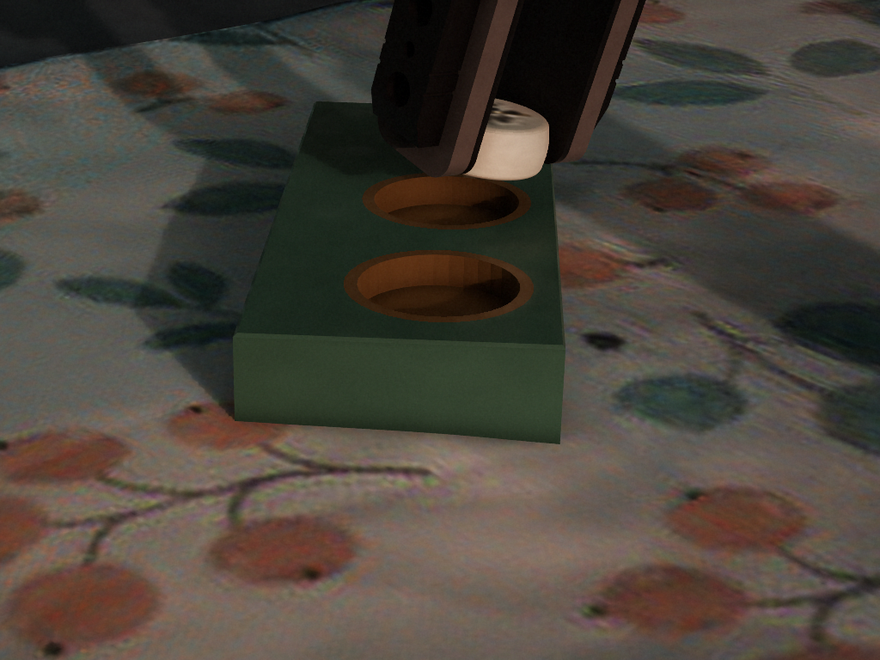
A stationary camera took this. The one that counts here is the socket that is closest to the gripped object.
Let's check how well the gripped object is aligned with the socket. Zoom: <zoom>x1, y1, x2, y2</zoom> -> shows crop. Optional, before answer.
<zoom>400, 0, 740, 340</zoom>
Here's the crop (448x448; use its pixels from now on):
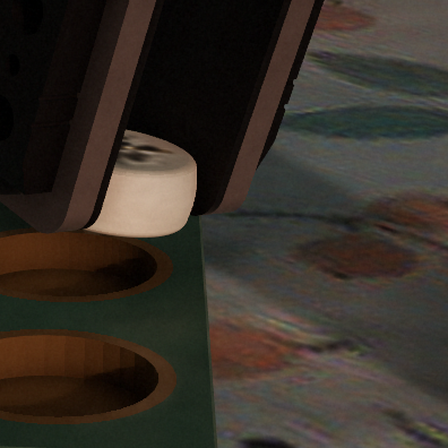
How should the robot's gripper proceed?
Swing the gripped object's top 7.7 deg left, pivoting on its lower end. Move the gripped object 6.4 mm left and 3.3 mm to the far side. Then guide it straight in.
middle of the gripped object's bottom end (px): (106, 212)
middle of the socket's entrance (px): (62, 263)
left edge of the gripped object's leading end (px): (26, 199)
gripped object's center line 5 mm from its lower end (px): (112, 180)
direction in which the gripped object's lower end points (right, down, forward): [-0.16, 0.91, 0.38]
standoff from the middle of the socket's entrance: 9.3 mm
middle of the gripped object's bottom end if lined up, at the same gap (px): (63, 204)
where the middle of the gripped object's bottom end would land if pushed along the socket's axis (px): (104, 271)
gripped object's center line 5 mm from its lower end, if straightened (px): (107, 180)
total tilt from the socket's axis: 7.8 deg
